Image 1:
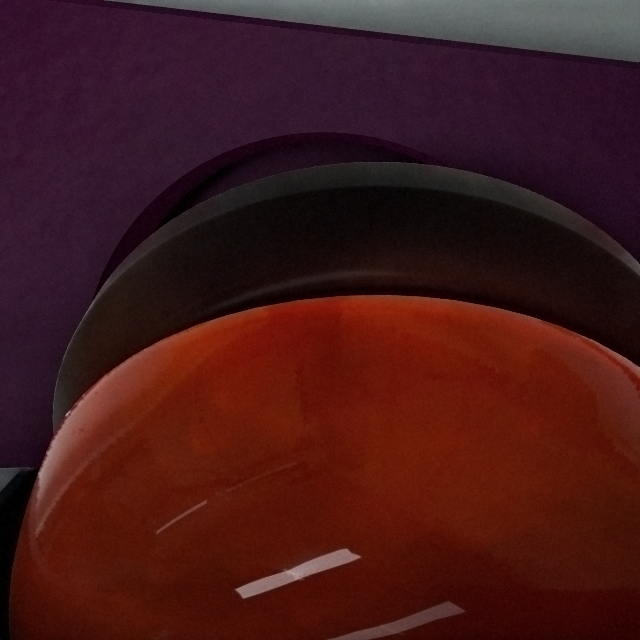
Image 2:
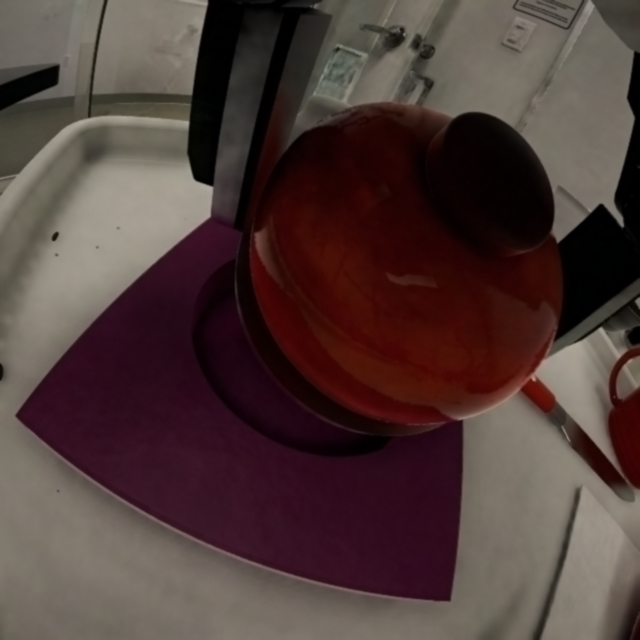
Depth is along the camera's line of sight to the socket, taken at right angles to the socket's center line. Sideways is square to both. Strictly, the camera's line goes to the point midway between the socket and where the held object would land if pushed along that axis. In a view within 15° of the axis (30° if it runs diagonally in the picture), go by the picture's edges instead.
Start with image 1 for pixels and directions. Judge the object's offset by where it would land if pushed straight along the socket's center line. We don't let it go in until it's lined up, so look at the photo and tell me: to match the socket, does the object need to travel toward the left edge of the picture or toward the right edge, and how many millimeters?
Toward the left edge, 7 mm
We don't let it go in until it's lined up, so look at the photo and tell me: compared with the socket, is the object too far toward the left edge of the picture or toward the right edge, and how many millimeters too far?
Toward the right edge, 7 mm
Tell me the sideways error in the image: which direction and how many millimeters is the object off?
Right, 7 mm
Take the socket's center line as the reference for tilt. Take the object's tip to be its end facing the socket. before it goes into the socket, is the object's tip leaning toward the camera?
yes
